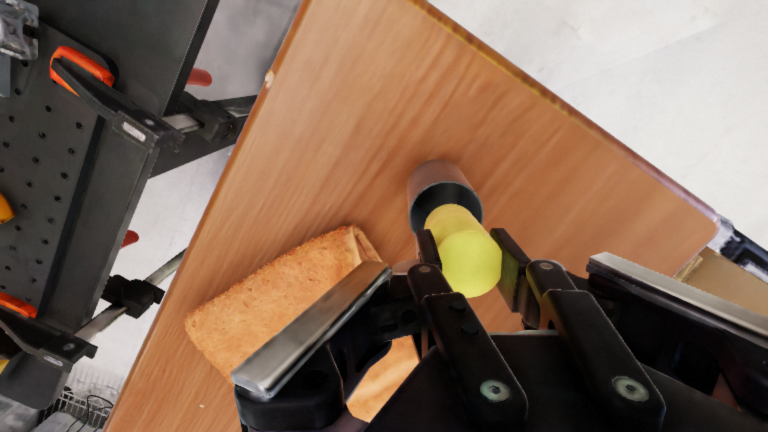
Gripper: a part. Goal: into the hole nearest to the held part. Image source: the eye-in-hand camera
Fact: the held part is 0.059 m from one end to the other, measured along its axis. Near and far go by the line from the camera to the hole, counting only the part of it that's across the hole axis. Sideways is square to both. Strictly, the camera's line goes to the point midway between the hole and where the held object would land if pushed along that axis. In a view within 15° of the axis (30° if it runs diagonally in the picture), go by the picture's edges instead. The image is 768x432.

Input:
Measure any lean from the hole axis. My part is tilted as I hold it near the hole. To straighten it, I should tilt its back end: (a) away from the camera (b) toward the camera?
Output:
a
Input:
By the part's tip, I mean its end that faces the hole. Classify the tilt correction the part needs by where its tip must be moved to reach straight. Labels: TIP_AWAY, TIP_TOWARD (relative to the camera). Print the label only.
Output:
TIP_TOWARD
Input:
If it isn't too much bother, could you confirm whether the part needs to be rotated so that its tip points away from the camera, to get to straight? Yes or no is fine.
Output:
No
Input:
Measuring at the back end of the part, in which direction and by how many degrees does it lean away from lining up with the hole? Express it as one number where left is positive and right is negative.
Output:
-2°
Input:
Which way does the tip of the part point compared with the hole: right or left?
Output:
Left
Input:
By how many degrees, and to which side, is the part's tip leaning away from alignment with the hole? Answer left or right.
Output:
2 degrees, left
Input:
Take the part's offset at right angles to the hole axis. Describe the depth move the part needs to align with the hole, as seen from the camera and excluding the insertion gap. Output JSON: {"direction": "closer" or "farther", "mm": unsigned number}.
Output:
{"direction": "closer", "mm": 6}
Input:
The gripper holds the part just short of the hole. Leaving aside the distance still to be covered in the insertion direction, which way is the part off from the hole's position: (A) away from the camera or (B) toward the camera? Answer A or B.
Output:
A
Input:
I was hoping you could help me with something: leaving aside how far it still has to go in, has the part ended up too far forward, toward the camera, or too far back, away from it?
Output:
back
